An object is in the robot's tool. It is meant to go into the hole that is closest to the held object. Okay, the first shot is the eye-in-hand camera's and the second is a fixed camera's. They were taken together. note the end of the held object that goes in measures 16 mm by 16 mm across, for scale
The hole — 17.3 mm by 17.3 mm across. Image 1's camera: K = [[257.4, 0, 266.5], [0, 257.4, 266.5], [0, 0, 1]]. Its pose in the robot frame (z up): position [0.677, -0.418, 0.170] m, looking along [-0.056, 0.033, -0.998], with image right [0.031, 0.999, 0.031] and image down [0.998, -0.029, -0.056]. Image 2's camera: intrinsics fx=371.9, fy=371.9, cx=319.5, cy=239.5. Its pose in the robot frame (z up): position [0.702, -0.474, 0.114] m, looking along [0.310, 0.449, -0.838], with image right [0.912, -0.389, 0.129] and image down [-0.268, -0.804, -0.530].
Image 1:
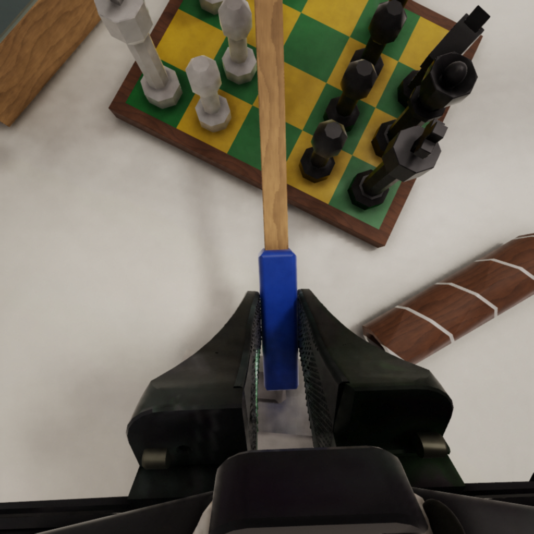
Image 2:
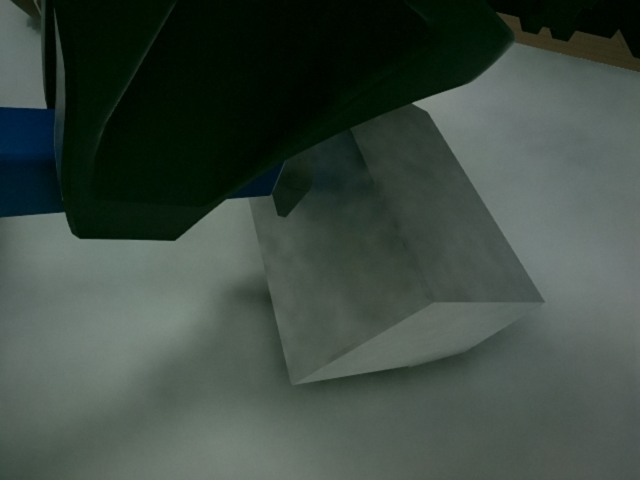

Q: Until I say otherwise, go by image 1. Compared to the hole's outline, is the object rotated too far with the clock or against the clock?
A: against

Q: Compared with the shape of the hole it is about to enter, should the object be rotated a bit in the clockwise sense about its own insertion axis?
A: Yes

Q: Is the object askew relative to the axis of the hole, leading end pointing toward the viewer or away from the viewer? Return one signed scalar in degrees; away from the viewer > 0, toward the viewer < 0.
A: -12

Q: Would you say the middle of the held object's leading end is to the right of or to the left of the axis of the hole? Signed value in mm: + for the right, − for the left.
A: 6

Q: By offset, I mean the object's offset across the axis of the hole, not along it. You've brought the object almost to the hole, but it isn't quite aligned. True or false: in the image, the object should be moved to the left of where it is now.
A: True

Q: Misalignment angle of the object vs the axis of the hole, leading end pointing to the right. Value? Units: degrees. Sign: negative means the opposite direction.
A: 10
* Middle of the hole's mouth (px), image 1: [267, 386]
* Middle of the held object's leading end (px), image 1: [280, 382]
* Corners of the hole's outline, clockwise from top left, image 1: [251, 370], [284, 373], [286, 403], [248, 400]
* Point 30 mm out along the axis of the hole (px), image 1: [274, 338]
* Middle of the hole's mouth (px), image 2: [289, 177]
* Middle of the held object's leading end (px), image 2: [273, 157]
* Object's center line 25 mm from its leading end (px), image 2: [171, 159]
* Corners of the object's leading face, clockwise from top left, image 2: [271, 117], [291, 156], [275, 195], [257, 157]
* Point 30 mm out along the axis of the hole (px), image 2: [168, 146]
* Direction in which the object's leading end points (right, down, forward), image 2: [0.84, -0.14, 0.53]
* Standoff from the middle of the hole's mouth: 3 mm
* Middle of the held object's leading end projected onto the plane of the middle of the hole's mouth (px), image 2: [284, 160]
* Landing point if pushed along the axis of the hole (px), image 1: [280, 387]

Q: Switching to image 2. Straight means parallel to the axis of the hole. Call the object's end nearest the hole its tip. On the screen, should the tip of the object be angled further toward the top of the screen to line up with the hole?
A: No

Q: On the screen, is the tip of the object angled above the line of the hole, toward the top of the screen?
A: Yes

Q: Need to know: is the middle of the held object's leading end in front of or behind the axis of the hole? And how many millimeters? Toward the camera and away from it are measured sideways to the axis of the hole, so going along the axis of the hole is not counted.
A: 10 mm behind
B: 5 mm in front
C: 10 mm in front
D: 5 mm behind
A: D

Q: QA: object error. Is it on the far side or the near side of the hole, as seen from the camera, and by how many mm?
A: Far side, 5 mm
